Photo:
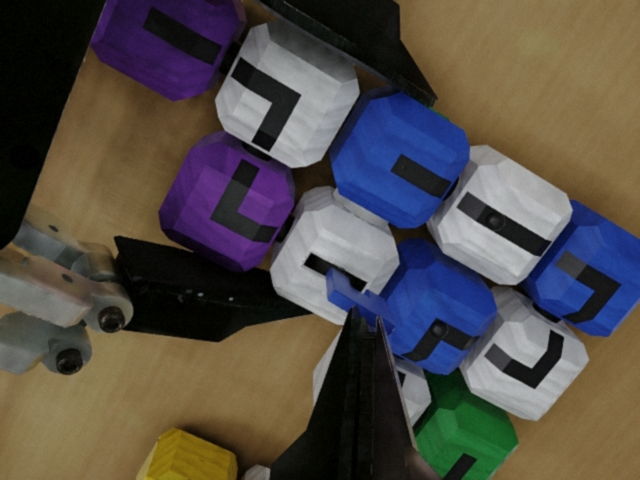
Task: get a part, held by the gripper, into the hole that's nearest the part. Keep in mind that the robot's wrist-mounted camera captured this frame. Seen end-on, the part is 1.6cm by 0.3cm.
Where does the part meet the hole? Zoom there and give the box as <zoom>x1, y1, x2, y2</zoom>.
<zoom>280, 220, 430, 370</zoom>
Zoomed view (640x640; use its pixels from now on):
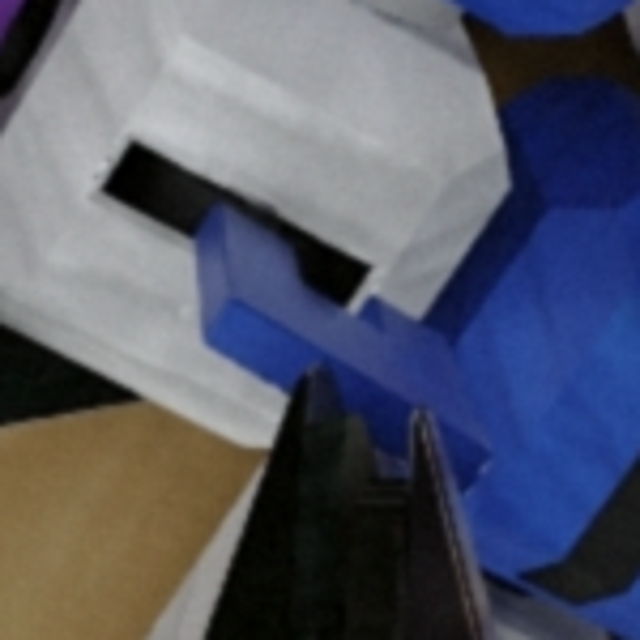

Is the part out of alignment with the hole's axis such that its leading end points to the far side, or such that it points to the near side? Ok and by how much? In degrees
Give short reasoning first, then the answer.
If it were straight, the part would be seen about 25° from end-on
It's seen about 17° from end-on
Its rear end leans 25 - 17 = 8° to the near side, so its leading end points to the far side
=> 8 degrees to the far side

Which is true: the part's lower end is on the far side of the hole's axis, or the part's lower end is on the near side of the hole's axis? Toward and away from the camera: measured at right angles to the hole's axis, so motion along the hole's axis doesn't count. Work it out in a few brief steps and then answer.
Leading end at (316, 276), hole at (237, 232)
Gap along the axis ≈ 1.1 mm
Pushed straight in, it lands at (314, 268)
Its miss has a component of 48.4 px to the far side
Scale that way ≈ 15.22 px/mm
Offset = 48.4 / 15.22 = 3.2 mm
=> far side

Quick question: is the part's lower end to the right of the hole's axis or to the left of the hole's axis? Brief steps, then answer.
Leading end at (316, 276), hole at (237, 232)
Gap along the axis ≈ 1.1 mm
Pushed straight in, it lands at (314, 268)
Its miss has a component of 70.1 px right
Scale that way ≈ 16.67 px/mm
Offset = 70.1 / 16.67 = 4.2 mm
=> right
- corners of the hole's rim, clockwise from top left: (132, 141), (373, 269), (339, 320), (99, 194)
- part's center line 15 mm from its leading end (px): (336, 354)
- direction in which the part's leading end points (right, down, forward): [-0.01, -0.20, 0.98]
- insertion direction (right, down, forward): [-0.03, -0.34, 0.94]
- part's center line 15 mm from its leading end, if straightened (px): (339, 392)
